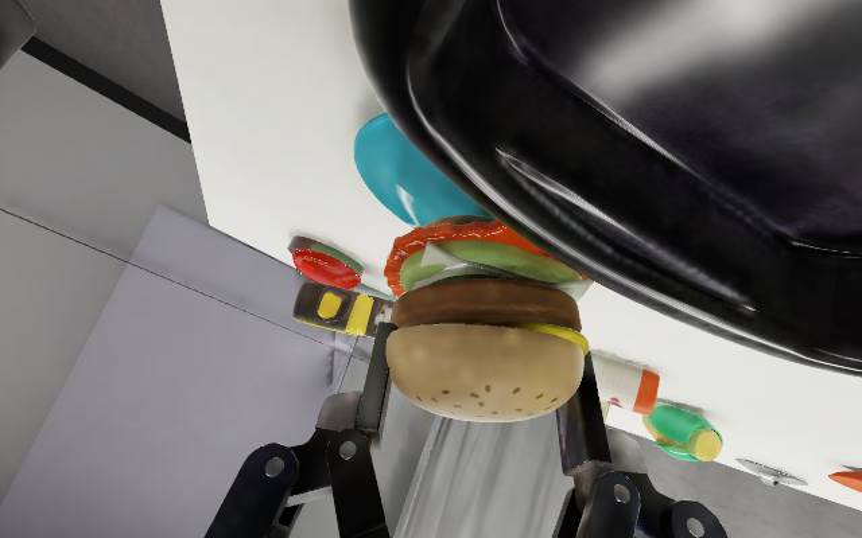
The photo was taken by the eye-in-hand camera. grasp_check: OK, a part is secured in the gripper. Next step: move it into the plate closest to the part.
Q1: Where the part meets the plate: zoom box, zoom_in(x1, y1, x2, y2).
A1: zoom_in(230, 80, 680, 530)
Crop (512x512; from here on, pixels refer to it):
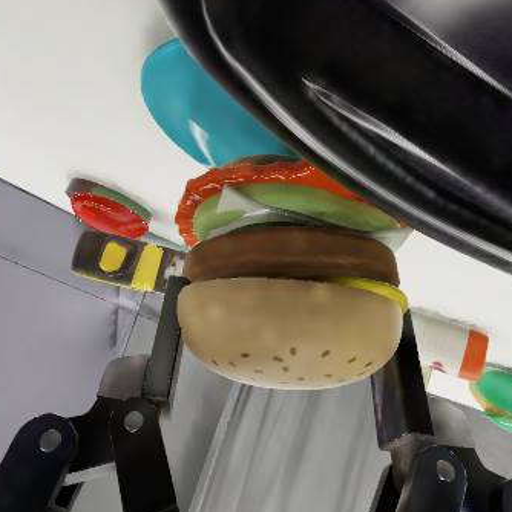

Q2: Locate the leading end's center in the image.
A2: (272, 187)

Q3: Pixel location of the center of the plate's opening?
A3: (277, 149)

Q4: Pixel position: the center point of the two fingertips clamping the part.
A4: (284, 290)

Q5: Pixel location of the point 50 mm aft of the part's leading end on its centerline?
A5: (268, 329)

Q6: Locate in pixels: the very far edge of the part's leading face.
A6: (263, 214)

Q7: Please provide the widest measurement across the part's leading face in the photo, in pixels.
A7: 130 px

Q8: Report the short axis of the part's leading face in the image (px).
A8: 64 px

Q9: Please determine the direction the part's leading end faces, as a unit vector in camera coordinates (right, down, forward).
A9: [0.07, -0.90, 0.43]

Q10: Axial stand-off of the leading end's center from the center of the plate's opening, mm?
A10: 7.9 mm

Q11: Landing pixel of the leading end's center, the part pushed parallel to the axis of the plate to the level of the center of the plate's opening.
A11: (280, 168)

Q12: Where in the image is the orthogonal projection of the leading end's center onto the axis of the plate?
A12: (268, 169)

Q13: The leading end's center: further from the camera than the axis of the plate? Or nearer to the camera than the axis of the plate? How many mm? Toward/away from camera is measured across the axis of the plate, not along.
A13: Further, 12.9 mm

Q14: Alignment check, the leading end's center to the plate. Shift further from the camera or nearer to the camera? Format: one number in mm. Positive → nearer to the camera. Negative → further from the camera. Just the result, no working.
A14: 12.9

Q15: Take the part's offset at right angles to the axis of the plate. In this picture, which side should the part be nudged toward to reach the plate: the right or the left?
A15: It should be nudged toward the left.

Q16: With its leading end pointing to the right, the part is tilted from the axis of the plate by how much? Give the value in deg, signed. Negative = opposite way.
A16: -17.7

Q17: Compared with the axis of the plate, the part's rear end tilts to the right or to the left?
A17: Right

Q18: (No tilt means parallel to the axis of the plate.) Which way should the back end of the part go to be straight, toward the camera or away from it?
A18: Away from the camera, by 9.8°.

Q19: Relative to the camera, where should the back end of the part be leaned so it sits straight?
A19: Away from the camera

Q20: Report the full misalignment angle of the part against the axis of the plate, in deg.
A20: 20.1°
